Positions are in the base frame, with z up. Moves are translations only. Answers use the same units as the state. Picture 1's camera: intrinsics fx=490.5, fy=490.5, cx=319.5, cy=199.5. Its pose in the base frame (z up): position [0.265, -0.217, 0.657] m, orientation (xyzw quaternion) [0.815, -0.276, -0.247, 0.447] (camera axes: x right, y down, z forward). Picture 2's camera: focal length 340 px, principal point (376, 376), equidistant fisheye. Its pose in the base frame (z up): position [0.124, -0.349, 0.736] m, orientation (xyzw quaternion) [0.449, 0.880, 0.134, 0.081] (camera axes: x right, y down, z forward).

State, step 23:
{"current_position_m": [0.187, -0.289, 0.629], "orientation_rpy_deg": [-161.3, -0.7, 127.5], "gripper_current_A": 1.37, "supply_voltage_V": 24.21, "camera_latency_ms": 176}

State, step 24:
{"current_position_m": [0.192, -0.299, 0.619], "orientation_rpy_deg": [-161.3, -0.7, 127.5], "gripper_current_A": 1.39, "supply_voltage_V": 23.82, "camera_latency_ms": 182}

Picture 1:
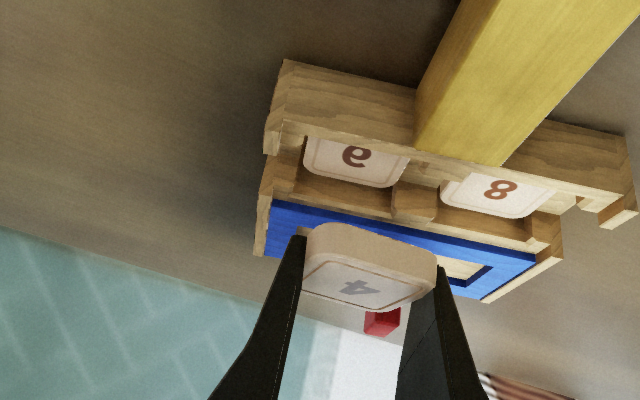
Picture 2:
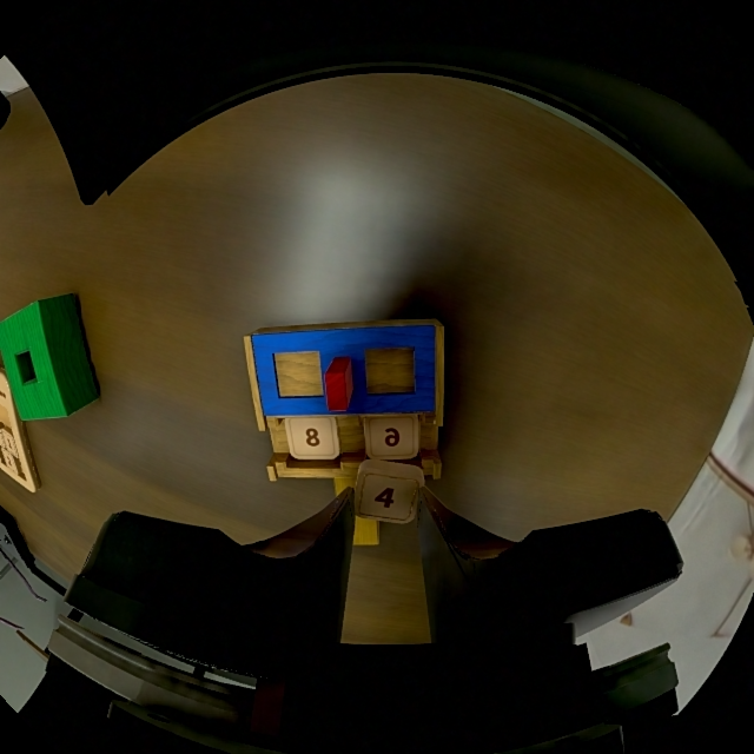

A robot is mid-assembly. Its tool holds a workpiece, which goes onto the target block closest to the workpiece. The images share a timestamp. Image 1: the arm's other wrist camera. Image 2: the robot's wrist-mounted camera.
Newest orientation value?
[-161.3, -0.7, 127.5]

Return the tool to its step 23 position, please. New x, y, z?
[0.187, -0.289, 0.629]

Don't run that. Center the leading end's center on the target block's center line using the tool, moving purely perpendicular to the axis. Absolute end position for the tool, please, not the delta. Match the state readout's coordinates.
[0.184, -0.302, 0.619]
